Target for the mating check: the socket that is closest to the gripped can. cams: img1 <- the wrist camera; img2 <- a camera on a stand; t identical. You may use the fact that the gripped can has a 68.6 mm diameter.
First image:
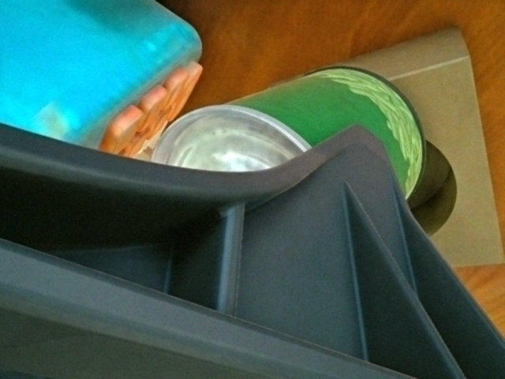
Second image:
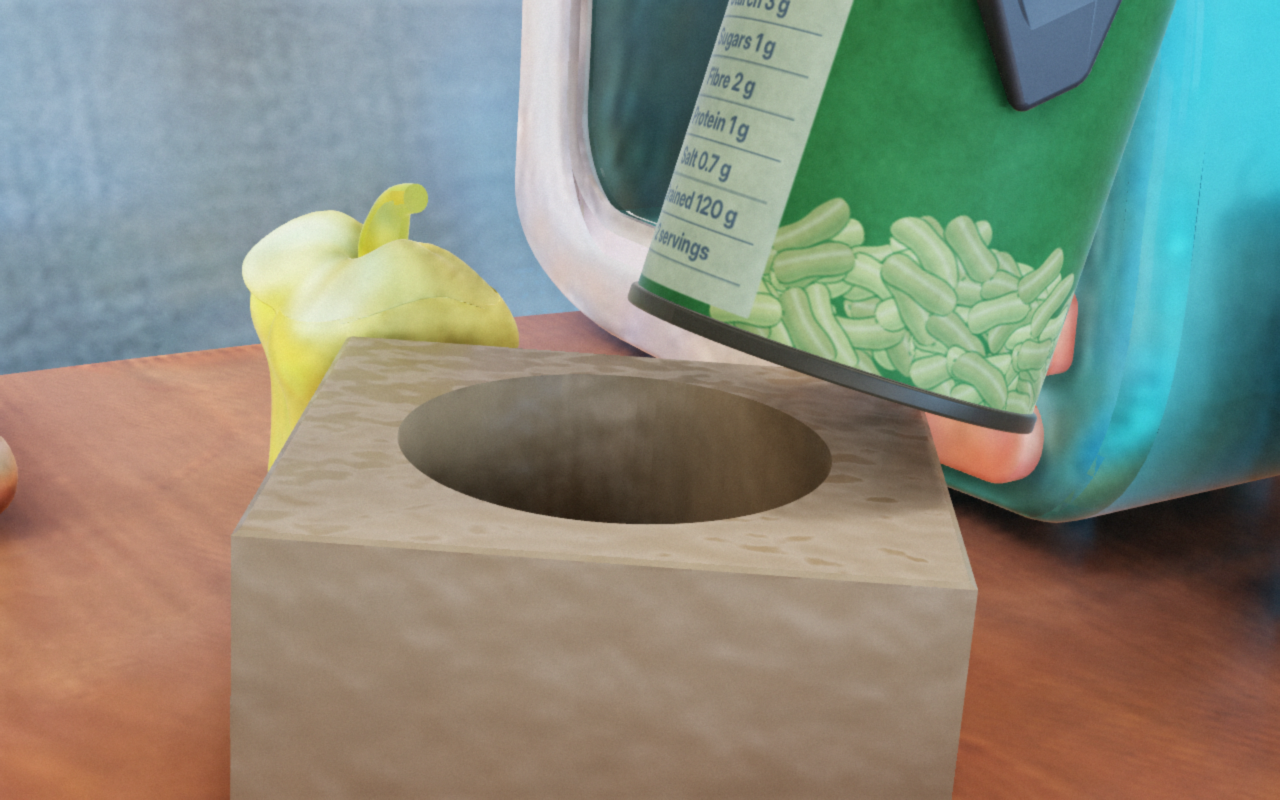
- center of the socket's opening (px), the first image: (375, 193)
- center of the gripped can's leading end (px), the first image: (341, 149)
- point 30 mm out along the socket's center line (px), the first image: (371, 232)
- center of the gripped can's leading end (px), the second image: (827, 364)
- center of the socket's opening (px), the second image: (615, 442)
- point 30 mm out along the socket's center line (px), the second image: (627, 263)
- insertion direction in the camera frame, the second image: [-0.06, 0.95, 0.32]
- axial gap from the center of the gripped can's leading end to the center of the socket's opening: 14.1 mm
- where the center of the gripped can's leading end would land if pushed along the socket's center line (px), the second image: (820, 446)
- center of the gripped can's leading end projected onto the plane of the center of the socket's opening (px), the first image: (345, 134)
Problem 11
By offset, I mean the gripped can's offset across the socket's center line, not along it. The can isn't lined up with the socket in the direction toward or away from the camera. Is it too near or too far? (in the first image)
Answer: Too near
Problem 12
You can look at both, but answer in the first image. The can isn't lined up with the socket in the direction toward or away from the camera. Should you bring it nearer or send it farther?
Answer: Farther
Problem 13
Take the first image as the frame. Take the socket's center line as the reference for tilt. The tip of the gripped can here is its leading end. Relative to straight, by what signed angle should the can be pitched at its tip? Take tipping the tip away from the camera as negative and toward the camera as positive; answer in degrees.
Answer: +8.4°
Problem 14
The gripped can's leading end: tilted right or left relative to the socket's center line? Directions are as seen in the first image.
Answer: right
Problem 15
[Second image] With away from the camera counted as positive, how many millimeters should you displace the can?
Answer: -6.2 mm
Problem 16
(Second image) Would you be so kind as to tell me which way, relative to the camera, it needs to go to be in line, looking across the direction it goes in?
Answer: Toward the camera
